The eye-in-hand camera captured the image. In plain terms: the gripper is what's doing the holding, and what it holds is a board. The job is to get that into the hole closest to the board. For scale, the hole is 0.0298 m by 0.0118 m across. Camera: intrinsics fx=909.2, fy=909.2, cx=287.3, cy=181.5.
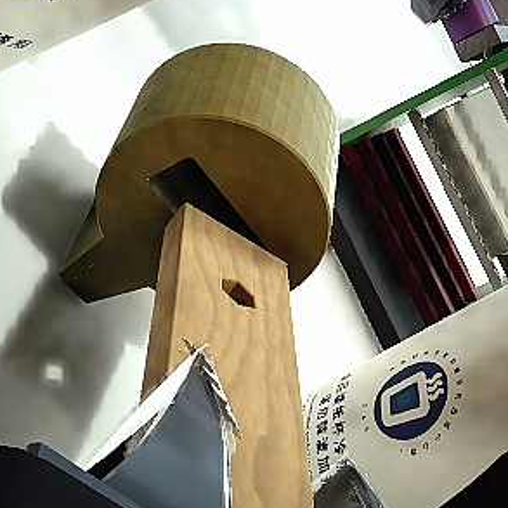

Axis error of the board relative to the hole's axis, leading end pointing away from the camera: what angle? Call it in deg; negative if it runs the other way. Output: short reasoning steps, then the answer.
If it were straight, the board would be seen about 39° from end-on
It's seen about 28° from end-on
Its tail end leans 39 - 28 = 11° closer to the camera, so its leading end points farther from the camera
Final answer: 11
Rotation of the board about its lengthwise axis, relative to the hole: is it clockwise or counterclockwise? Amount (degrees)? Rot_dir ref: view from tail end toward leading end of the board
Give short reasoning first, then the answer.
Across its leading end, its midline runs from (174, 214) to (277, 276)
Matched to the hole, that would run from (189, 200) to (261, 290)
So it's rolled about 20° counterclockwise
Final answer: Counterclockwise, 20°
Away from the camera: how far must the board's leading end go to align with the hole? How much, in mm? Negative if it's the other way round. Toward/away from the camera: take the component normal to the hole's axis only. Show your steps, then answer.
Leading end at (226, 246), hole at (211, 220)
Gap along the axis ≈ 1.5 mm
Pushed straight in, it lands at (227, 242)
Its miss has a component of 16.8 px farther from the camera
Scale that way ≈ 3.78 px/mm
Offset = 16.8 / 3.78 = 4.4 mm
Final answer: -4.4
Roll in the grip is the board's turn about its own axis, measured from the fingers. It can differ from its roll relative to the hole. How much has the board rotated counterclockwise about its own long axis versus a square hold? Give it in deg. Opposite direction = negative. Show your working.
Across its leading end, its midline runs from (174, 214) to (277, 276)
Square in the fingers, that would run from (179, 208) to (272, 282)
So it's rolled about 7° counterclockwise
Final answer: 7
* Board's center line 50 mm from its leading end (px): (225, 394)
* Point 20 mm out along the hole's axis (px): (193, 282)
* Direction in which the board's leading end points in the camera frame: [-0.06, -0.41, 0.91]
